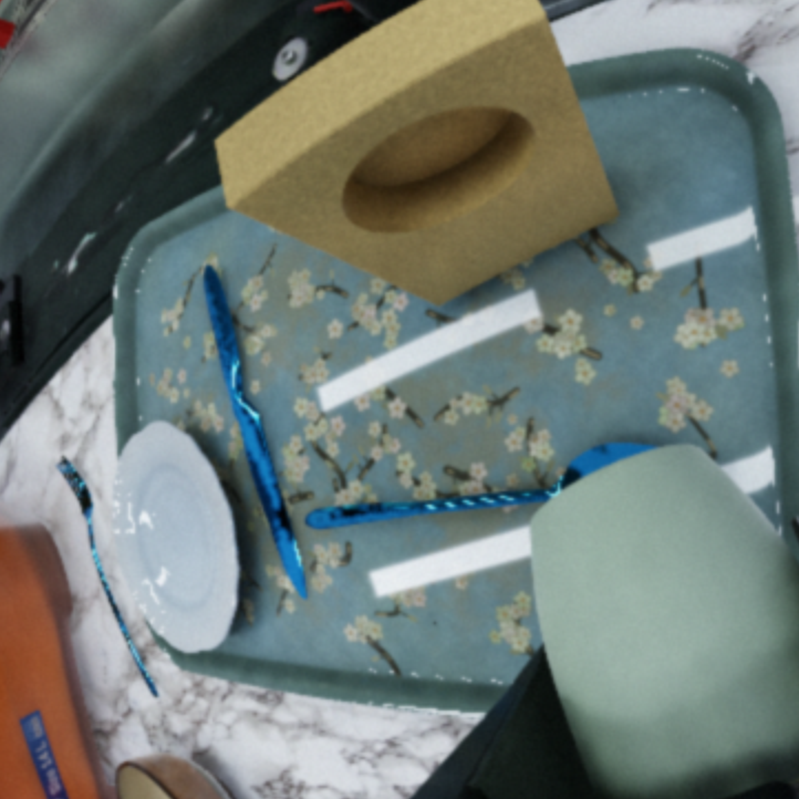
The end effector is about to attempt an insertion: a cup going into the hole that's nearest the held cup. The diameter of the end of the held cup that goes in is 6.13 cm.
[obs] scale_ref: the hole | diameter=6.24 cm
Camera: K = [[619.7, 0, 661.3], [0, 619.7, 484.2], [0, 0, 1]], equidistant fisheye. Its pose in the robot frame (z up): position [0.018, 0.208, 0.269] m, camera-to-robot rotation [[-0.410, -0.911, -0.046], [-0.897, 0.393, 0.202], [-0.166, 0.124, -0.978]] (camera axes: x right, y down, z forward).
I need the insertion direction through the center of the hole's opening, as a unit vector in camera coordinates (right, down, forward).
[-0.41, -0.91, -0.05]

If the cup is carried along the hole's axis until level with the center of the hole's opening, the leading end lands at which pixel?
[468, 149]

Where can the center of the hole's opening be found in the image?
[440, 175]

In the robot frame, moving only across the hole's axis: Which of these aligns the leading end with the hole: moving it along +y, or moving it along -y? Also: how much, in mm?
+y, 12.1 mm

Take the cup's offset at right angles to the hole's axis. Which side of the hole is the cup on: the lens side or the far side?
the lens side

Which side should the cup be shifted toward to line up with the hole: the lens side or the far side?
the far side

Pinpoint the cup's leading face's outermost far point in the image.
[622, 509]

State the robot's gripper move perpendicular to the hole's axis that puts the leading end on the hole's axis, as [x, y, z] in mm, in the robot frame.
[0.0, 12.1, -4.0]

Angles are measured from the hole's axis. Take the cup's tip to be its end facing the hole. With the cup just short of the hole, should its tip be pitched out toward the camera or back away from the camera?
Out toward the camera

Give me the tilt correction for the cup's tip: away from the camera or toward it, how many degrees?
Toward the camera, 16°

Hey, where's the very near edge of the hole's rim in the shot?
[416, 121]

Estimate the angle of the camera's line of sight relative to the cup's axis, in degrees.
76°

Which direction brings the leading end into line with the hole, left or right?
left

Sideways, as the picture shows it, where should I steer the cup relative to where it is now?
Further left

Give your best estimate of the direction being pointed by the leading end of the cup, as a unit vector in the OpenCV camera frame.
[-0.42, -0.88, 0.23]

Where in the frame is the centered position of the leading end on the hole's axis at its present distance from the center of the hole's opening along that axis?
[580, 505]

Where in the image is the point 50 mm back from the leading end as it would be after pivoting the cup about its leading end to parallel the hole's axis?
[693, 658]

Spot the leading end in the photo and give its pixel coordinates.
[616, 489]

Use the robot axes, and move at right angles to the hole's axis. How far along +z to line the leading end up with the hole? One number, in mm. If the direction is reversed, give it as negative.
-4.0

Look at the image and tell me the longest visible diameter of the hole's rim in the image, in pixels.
207 px

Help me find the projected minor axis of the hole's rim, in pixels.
104 px

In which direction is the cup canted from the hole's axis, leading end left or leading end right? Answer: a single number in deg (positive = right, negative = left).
0

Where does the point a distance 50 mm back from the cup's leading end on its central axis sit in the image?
[698, 667]
